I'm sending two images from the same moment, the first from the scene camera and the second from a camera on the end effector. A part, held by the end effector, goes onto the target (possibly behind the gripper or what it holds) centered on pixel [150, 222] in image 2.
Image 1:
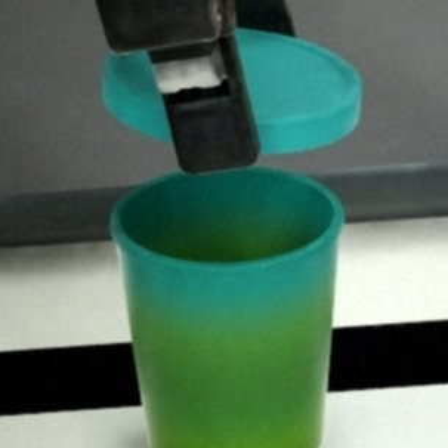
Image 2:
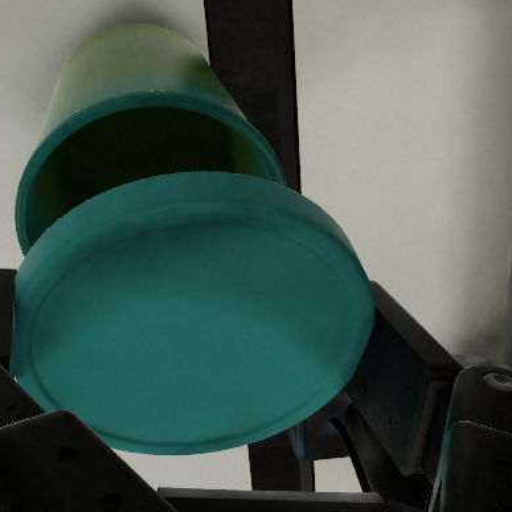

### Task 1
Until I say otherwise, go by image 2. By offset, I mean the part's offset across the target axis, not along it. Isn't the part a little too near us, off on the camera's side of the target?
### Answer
No
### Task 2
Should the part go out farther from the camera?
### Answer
No
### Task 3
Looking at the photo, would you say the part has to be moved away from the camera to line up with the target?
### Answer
No
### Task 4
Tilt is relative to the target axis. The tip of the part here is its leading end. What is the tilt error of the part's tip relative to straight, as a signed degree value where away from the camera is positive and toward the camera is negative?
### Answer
-6.4°
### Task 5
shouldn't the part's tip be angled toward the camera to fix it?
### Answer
no
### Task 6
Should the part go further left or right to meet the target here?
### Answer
left
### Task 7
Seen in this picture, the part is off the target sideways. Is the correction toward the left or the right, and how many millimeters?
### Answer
Toward the left, 3.9 mm
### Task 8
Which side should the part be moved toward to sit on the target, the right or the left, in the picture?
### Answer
left
